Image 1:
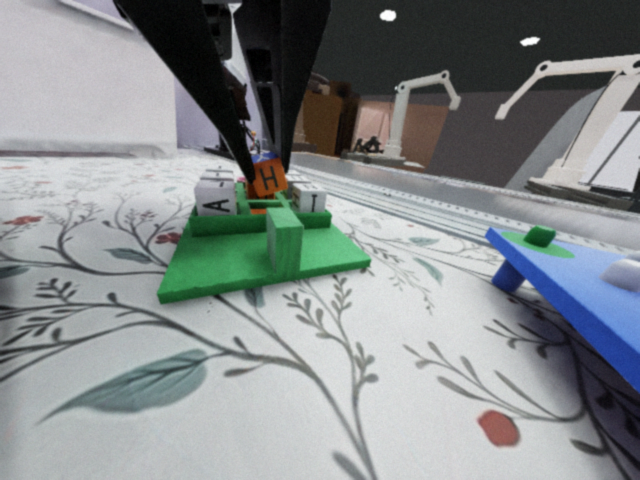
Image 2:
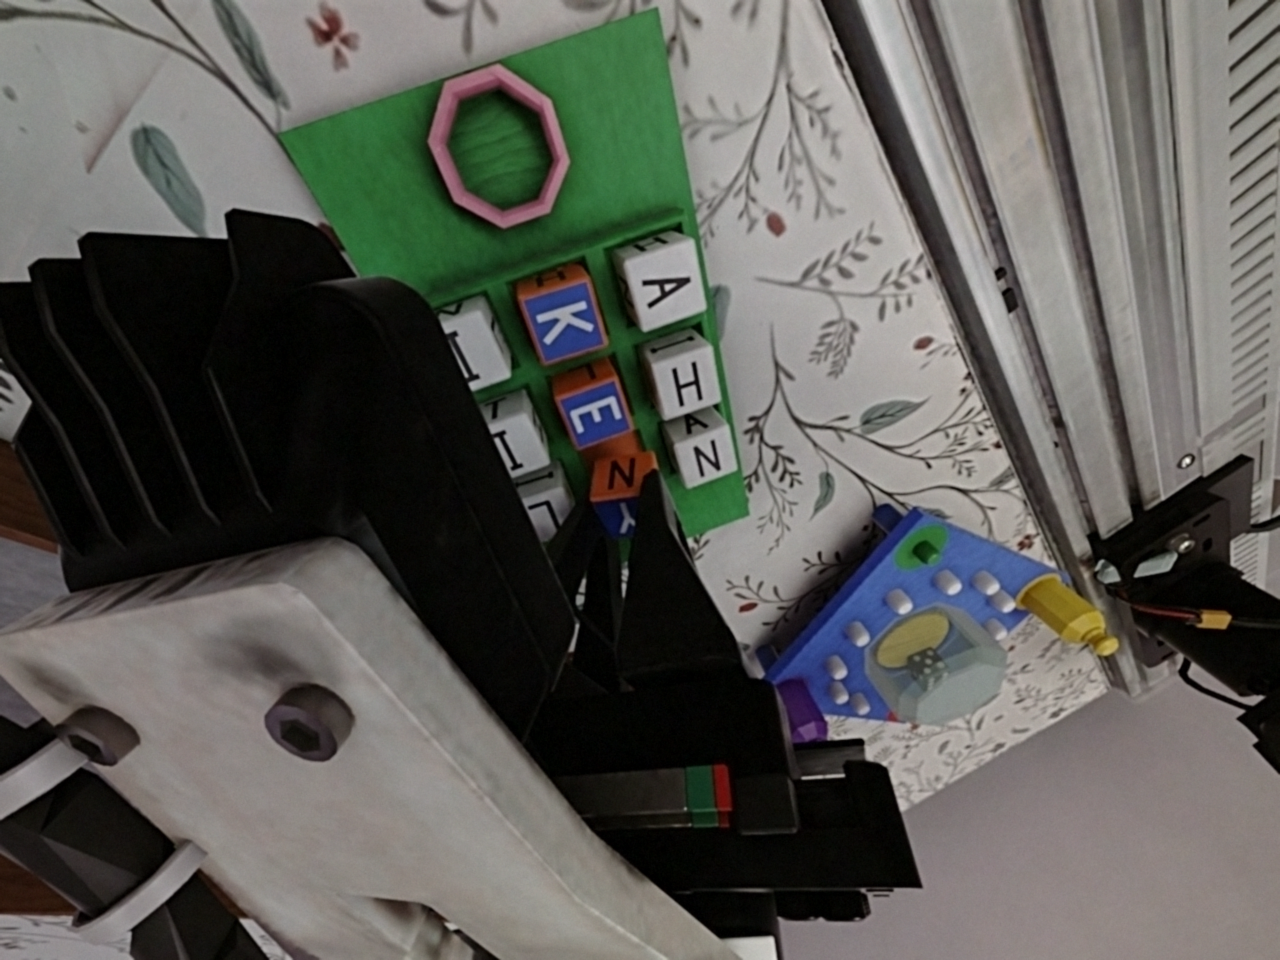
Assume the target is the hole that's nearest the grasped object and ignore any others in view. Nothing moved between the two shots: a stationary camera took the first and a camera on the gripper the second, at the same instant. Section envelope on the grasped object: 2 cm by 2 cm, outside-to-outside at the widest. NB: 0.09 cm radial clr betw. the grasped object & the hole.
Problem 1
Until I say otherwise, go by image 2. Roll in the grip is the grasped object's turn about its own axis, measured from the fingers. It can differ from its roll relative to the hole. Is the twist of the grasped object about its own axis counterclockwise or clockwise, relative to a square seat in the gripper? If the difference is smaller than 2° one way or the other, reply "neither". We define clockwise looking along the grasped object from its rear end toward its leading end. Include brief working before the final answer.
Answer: Across its leading end, its midline runs from [603, 479] to [659, 471]
Square in the fingers, that would run from [604, 481] to [658, 468]
So it's rolled about 8° clockwise
Final answer: Clockwise

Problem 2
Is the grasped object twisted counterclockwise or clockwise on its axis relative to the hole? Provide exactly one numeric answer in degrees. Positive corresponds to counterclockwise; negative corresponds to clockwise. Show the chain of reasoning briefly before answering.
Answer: Across its leading end, its midline runs from [603, 479] to [659, 471]
Matched to the hole, that would run from [603, 479] to [659, 470]
So it's rolled about 2° clockwise
Final answer: -2

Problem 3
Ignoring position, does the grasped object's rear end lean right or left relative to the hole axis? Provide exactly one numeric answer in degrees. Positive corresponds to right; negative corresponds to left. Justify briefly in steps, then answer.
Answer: Leading end at [631, 475]
20 mm back along its center line: [627, 517]
If it were straight, that would be at [644, 508]
The difference has a component of 19.3 px left
At about 3.21 px/mm, that's 19.3 / 3.21 = 6.0 mm
Its rear end leans asin(6.0 / 20) = 17° that way, so its leading end points right
Final answer: -17

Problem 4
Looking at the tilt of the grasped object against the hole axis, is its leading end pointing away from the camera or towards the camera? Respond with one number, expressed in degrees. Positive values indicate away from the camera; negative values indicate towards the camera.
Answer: -5

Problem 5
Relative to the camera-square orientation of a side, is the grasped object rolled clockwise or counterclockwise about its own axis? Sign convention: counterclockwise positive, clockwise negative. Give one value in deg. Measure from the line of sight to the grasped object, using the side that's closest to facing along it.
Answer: 17

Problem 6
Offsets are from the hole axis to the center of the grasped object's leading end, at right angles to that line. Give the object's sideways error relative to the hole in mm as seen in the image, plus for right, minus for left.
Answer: +3.4 mm

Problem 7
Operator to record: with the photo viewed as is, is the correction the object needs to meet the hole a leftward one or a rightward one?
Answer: Leftward

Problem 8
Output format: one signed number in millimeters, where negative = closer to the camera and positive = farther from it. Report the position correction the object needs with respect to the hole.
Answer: 3.0

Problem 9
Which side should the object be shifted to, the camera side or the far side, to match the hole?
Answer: The far side, 3.0 mm.
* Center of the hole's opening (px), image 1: [267, 207]
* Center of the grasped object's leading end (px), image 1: [271, 188]
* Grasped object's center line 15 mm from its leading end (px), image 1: [264, 165]
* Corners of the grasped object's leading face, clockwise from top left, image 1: [255, 186], [282, 179], [288, 189], [258, 197]
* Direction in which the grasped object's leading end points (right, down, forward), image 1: [0.13, 0.76, 0.63]
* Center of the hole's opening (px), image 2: [617, 466]
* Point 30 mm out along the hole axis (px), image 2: [635, 514]
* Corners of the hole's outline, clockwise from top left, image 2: [576, 452], [638, 429], [655, 480], [597, 501]
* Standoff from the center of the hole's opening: 12.7 mm
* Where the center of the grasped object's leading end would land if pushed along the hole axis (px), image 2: [623, 457]
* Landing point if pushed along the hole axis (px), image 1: [271, 205]
